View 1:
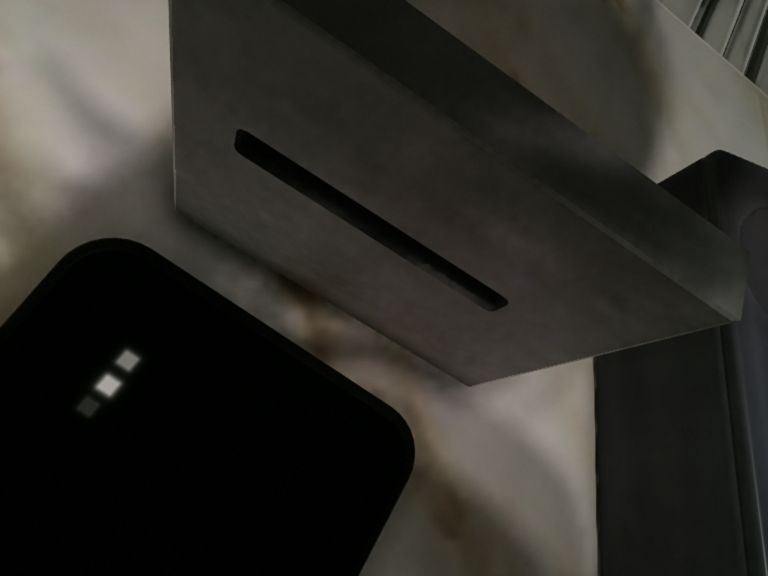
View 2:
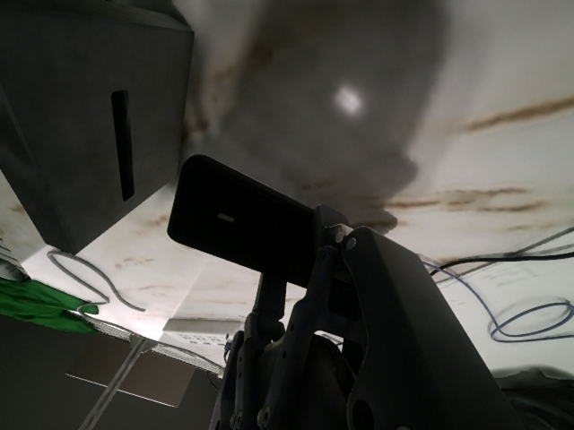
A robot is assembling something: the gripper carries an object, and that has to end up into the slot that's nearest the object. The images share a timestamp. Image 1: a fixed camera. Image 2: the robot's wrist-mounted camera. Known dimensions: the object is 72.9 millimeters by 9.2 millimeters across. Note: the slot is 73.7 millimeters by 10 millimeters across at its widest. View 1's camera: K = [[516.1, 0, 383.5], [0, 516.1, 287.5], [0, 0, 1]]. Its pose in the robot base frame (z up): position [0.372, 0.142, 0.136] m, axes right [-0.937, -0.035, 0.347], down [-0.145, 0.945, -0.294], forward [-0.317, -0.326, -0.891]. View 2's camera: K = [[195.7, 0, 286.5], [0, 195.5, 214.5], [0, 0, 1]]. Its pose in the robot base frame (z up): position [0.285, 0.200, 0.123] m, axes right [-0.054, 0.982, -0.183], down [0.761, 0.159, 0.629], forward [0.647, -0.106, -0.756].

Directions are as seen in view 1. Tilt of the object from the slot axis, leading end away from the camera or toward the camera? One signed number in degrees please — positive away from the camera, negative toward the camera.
-7
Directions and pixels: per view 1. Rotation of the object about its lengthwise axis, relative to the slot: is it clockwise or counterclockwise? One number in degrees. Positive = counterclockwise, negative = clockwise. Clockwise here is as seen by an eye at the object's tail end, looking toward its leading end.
-3
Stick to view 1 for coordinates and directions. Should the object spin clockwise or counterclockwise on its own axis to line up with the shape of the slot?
Counterclockwise
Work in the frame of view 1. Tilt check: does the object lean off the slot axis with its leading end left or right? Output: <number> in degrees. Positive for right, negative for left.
+3
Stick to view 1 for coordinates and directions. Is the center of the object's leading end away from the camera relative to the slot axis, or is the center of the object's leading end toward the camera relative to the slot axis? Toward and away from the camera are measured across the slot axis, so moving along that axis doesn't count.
Toward
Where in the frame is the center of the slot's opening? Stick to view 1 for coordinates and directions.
(374,227)
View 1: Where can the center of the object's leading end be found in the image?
(276,333)
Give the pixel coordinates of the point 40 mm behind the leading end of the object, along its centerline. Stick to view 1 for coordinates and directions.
(139,535)
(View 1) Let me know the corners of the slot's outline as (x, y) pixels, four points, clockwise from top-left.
(237,125), (512,302), (490,313), (233,150)
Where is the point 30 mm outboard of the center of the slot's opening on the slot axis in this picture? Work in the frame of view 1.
(313,335)
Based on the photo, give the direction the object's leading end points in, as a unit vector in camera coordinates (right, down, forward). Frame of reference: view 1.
[0.50, -0.81, 0.32]
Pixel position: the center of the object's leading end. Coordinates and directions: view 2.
(175,199)
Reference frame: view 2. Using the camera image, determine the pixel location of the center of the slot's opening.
(125,155)
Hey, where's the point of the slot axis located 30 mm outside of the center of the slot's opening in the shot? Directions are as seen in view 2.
(175,180)
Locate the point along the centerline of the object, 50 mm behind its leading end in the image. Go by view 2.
(250,230)
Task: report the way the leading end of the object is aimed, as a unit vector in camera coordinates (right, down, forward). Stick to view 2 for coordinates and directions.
[-0.87, -0.41, -0.29]
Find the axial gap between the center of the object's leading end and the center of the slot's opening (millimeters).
36 mm
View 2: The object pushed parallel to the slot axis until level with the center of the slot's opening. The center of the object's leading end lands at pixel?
(116,170)
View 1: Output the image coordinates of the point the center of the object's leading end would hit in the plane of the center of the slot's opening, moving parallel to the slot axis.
(358,196)
